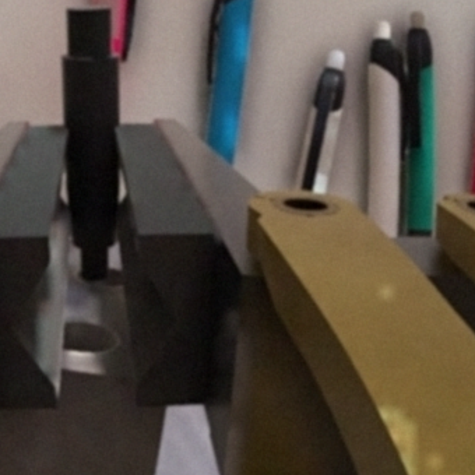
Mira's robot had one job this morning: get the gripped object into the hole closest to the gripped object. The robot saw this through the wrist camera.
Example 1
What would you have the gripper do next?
Tilt the gripped object's tail end 6° right and 7° away from the camera, pivoting on its leading end. Shift the gripped object 2.3 mm right and 2.0 mm away from the camera. Then slide it straight in.
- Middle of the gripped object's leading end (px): (94, 275)
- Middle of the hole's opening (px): (105, 276)
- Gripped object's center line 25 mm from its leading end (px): (92, 158)
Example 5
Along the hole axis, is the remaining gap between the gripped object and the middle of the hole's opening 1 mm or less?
Yes
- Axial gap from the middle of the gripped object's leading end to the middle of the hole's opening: 0.8 mm
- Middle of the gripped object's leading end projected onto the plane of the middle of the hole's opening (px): (94, 278)
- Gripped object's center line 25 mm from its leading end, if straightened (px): (106, 155)
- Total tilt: 9°
